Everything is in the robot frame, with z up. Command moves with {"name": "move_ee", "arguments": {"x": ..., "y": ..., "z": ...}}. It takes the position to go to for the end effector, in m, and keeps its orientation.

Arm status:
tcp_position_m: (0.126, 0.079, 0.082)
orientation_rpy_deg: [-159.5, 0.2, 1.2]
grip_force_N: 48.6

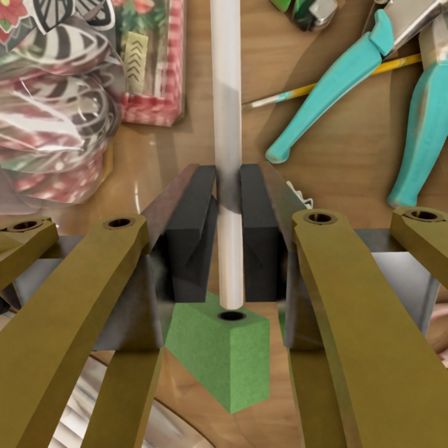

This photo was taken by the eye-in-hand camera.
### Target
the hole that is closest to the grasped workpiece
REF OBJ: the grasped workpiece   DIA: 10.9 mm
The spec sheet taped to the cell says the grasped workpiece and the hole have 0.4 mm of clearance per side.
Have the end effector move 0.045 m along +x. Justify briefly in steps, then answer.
Now at (0.126, 0.079, 0.082)
Move by (0.045, 0.000, 0.000)
x: 0.126 + 0.045 = 0.171
y: 0.079 + 0.000 = 0.079
z: 0.082 + 0.000 = 0.082
Answer: {"name": "move_ee", "arguments": {"x": 0.171, "y": 0.079, "z": 0.082}}
